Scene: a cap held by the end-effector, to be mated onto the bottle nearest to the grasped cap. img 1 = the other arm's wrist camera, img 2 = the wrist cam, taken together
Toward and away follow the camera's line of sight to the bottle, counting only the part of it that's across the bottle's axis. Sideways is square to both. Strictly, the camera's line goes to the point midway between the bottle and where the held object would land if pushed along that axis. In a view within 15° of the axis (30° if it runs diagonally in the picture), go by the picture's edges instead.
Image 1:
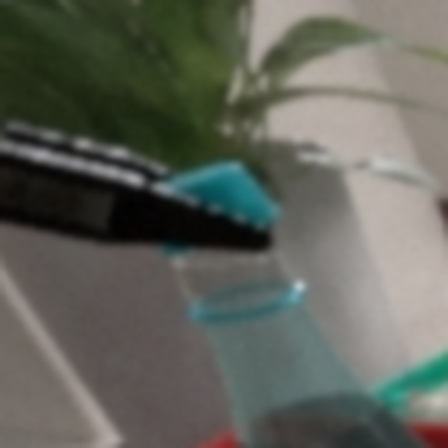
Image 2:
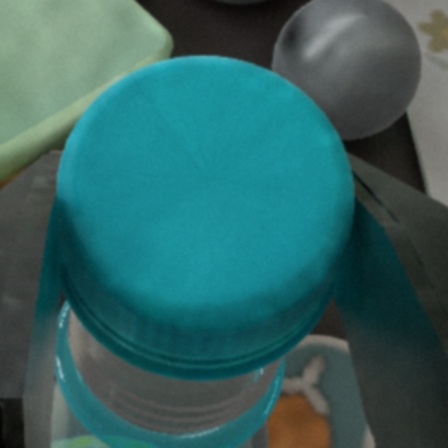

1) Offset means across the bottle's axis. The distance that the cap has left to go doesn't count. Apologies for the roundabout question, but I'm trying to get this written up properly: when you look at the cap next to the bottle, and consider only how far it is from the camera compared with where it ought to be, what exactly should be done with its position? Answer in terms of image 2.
Move it closer to the camera
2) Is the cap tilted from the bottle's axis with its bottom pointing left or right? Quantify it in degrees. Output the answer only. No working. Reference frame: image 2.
right, 2 degrees
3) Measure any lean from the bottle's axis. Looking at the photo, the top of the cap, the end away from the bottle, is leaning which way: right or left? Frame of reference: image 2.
left
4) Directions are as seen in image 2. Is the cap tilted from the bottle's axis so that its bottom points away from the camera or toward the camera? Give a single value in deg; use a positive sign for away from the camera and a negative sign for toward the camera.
13
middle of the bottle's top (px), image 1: [222, 254]
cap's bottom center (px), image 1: [224, 233]
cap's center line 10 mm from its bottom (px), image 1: [200, 203]
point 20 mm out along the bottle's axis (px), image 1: [189, 191]
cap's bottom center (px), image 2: [196, 241]
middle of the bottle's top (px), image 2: [186, 290]
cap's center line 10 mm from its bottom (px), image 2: [202, 207]
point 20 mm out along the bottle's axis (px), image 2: [214, 192]
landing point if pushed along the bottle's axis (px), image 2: [189, 268]
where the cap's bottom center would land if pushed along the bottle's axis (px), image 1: [234, 252]
